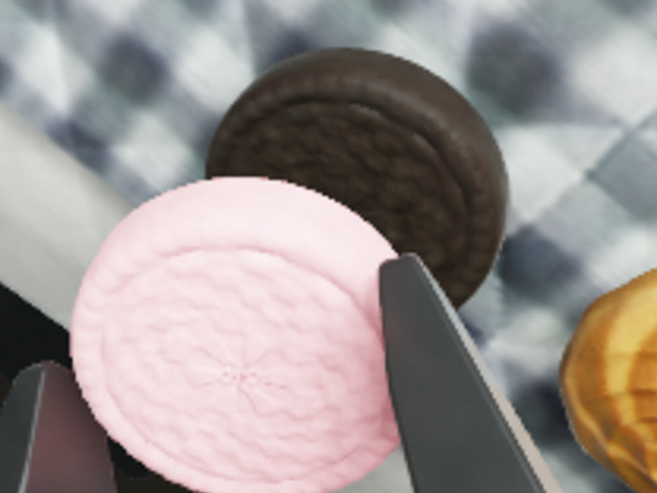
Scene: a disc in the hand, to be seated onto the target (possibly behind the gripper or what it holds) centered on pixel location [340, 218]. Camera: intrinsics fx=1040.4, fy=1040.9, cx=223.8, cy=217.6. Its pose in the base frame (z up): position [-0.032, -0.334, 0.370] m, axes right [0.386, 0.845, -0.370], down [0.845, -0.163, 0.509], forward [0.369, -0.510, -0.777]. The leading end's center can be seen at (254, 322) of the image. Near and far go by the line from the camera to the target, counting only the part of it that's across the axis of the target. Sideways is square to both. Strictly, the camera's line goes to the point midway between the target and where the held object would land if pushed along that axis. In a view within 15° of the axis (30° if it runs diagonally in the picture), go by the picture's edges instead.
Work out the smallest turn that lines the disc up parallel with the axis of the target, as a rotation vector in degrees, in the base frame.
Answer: [12, -2, 0]
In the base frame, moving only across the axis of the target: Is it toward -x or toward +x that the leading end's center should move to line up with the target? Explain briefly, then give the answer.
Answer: Move to the right ≈ 2.9 mm, along [0.72, 0.69, 0.00]
Move away from the viewer ≈ -1.0 mm, along [0.69, -0.72, 0.00]
x: 2.9 × 0.72 + -1.0 × 0.69 = 1.4 mm
Final answer: +x
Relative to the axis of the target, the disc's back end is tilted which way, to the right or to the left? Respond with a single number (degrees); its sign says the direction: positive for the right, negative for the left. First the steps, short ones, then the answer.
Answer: Leading end at (254, 322)
10 mm back along its center line: (239, 376)
If it were straight, that would be at (222, 376)
The difference has a component of 15.1 px to the right
At about 9.26 px/mm, that's 15.1 / 9.26 = 1.6 mm
Its back end leans asin(1.6 / 10) = 9° that way, so its leading end points to the left
Final answer: 9
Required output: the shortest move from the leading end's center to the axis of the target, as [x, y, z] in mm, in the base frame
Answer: [1.4, 2.7, 0.0]
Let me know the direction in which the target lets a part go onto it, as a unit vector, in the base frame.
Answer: [0.00, 0.00, -1.00]
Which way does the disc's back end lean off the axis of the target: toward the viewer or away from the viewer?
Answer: Toward
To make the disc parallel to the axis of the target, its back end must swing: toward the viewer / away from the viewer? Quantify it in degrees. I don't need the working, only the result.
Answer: 7° away
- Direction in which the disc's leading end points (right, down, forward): [0.18, -0.49, 0.85]
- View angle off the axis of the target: 36°
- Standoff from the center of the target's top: 25.3 mm
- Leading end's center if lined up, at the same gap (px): (278, 329)
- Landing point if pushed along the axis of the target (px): (319, 213)
